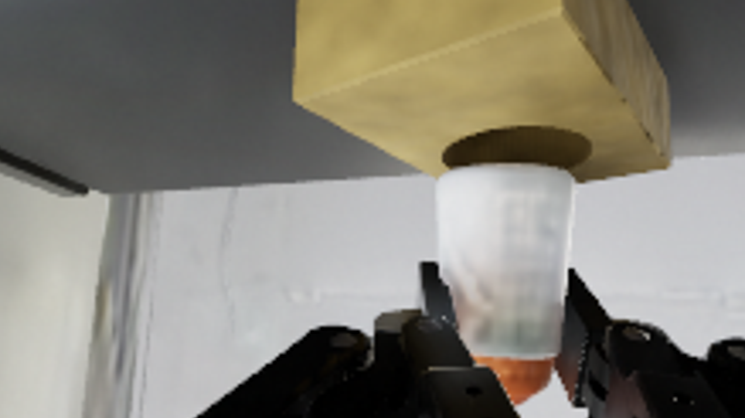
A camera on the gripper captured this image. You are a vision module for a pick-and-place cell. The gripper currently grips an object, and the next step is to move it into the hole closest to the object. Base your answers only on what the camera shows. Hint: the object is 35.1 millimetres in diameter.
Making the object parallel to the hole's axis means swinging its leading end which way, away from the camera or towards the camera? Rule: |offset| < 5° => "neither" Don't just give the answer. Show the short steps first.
If it were straight, the object would be seen about 71° from end-on
It's seen about 79° from end-on
Its rear end leans 79 - 71 = 8° away from the camera, so its leading end points towards the camera
So: Away
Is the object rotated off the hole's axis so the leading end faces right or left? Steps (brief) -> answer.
Leading end at (505, 175)
50 mm back along its center line: (497, 366)
If it were straight, that would be at (506, 368)
The difference has a component of 9.2 px left
At about 4.03 px/mm, that's 9.2 / 4.03 = 2.3 mm
Its rear end leans asin(2.3 / 50) = 3° that way, so its leading end points right
So: Right
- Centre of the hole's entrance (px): (515, 155)
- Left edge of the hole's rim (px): (442, 160)
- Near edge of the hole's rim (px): (515, 126)
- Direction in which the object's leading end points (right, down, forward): [0.04, -1.00, 0.00]
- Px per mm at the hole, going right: 4.1
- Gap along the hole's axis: 2.8 mm
